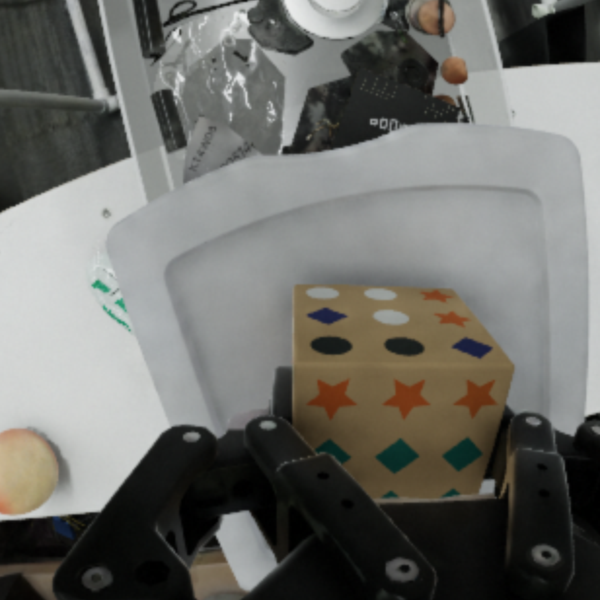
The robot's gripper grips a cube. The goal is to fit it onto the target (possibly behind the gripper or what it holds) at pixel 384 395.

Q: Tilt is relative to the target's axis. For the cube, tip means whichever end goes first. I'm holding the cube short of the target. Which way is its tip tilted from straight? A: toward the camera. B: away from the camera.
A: A
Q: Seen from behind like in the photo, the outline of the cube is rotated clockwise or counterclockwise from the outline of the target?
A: clockwise
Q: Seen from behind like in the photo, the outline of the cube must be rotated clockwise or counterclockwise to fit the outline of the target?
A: counterclockwise
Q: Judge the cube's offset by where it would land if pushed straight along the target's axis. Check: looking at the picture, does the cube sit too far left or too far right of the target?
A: Too far left
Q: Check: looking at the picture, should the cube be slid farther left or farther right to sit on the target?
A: Farther right
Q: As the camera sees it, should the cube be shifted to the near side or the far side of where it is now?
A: the far side
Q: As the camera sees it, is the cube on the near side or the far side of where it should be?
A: the near side
